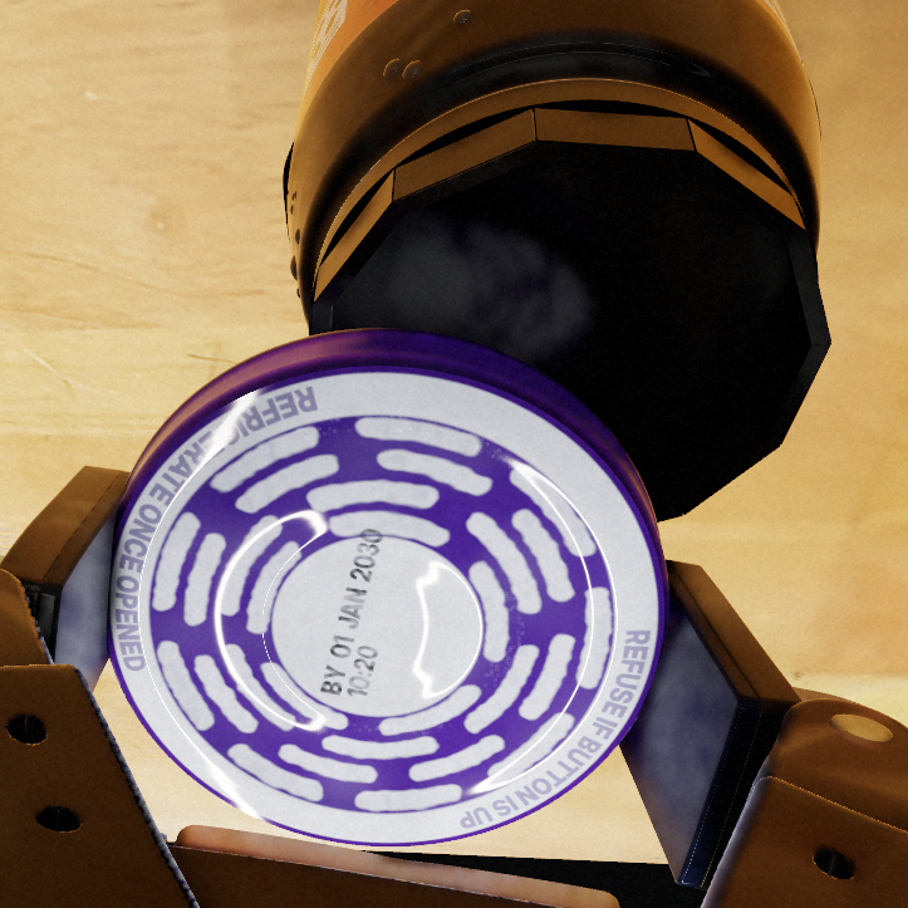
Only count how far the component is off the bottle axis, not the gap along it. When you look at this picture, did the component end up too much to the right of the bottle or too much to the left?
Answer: left

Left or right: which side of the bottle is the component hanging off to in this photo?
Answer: left

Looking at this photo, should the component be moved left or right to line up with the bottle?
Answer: It should be moved right.

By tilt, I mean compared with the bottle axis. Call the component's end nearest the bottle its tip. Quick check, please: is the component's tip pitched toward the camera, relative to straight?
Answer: No

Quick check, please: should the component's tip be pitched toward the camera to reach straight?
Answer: Yes

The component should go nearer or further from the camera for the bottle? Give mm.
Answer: Nearer, 17.6 mm.

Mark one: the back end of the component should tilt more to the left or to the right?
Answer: left
